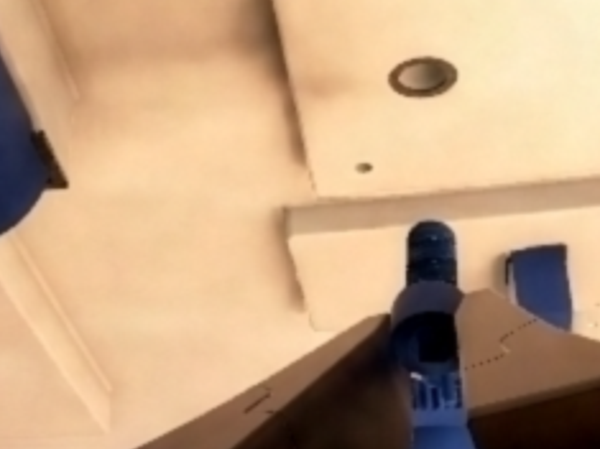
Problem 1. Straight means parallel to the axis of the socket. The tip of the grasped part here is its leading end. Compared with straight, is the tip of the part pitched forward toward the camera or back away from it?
The tip is pitched back away from the camera.
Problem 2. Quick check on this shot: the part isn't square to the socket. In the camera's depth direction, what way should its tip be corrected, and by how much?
Toward the camera, 27°
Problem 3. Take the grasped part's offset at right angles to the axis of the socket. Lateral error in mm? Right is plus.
-2 mm
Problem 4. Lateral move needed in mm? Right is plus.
2 mm
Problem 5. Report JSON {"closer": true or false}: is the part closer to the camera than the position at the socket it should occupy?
{"closer": true}
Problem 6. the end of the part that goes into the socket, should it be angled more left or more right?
left
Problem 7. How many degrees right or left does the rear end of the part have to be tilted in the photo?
3° right.
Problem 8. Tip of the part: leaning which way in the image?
Right
